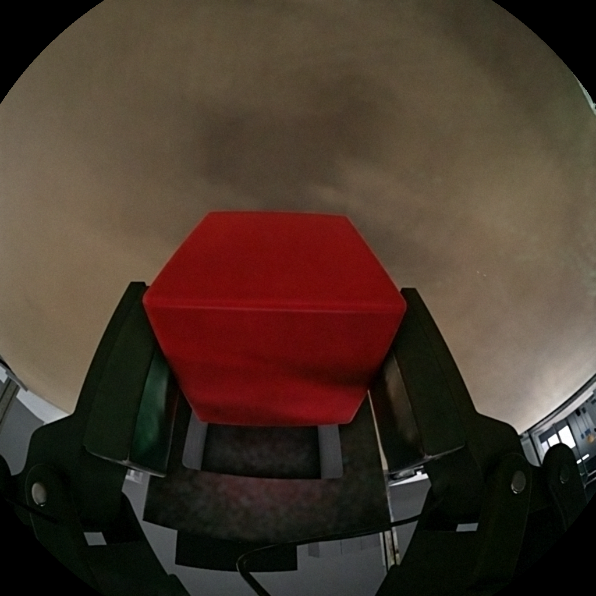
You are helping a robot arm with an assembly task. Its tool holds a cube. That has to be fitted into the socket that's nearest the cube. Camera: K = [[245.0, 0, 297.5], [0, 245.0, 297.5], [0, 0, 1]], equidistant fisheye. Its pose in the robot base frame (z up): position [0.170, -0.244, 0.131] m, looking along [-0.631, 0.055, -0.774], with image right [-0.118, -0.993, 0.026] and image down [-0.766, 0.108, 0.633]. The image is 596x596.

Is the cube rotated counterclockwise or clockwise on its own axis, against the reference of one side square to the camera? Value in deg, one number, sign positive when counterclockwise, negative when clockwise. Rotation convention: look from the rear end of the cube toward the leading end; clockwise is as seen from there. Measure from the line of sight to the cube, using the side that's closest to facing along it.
-1
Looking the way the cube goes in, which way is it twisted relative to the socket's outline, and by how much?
Counterclockwise, 2°
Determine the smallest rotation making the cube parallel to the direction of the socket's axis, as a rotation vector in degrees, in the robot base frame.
[-1, -3, -5]
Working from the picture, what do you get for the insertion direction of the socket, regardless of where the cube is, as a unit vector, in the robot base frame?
[-0.96, 0.27, 0.00]
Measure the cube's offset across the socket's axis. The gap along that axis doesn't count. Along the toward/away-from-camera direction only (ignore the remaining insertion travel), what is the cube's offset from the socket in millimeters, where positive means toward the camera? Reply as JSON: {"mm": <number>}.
{"mm": -14.5}
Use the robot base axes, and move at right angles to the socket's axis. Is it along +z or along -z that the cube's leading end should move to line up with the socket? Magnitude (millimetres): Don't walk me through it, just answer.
+z, 14.3 mm
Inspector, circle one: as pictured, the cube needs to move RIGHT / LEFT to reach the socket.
Left
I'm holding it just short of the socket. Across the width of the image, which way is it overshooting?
To the right.
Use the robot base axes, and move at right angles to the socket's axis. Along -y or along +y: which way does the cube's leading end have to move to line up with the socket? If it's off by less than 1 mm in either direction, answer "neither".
+y
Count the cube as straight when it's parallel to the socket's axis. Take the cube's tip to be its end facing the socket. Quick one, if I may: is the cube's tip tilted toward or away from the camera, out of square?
Toward
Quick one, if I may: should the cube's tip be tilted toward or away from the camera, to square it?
Away
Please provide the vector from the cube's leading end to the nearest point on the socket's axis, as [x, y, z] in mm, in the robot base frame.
[0.6, 2.2, 14.3]
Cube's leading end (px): (274, 367)
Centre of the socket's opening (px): (265, 406)
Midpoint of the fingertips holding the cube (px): (274, 298)
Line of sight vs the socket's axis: 25°
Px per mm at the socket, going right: 2.8
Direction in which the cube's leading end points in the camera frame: [-0.07, 0.80, 0.60]
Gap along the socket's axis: 4.9 mm
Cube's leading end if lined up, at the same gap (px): (266, 401)
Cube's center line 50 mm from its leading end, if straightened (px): (293, 244)
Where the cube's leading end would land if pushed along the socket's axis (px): (273, 374)
